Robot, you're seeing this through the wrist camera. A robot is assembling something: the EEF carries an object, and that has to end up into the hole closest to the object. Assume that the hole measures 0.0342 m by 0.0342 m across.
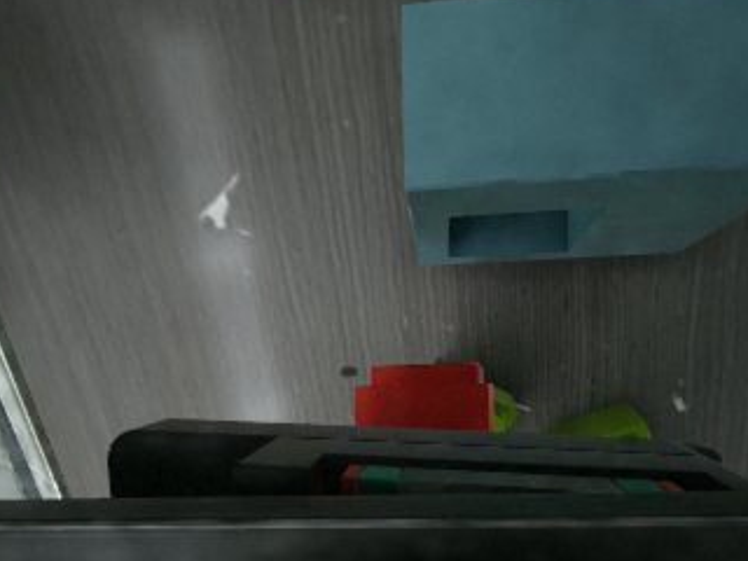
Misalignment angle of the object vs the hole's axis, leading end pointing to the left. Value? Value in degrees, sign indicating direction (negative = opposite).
1

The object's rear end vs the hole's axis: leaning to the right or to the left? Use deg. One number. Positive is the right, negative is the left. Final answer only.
1

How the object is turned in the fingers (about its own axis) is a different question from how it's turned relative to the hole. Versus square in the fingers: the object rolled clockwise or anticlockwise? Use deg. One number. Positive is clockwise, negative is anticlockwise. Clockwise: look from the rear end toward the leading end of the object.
-9

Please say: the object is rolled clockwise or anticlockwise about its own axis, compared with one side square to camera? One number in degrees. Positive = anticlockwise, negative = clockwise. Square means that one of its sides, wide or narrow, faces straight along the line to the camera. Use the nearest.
9

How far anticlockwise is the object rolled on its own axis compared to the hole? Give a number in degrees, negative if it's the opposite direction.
8
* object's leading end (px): [429, 366]
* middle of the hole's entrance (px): [515, 236]
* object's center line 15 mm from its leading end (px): [430, 422]
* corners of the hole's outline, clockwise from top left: [449, 216], [607, 207], [567, 251], [447, 257]

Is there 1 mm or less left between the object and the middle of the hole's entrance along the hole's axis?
no
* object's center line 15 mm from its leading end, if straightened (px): [430, 422]
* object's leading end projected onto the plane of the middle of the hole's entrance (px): [427, 240]
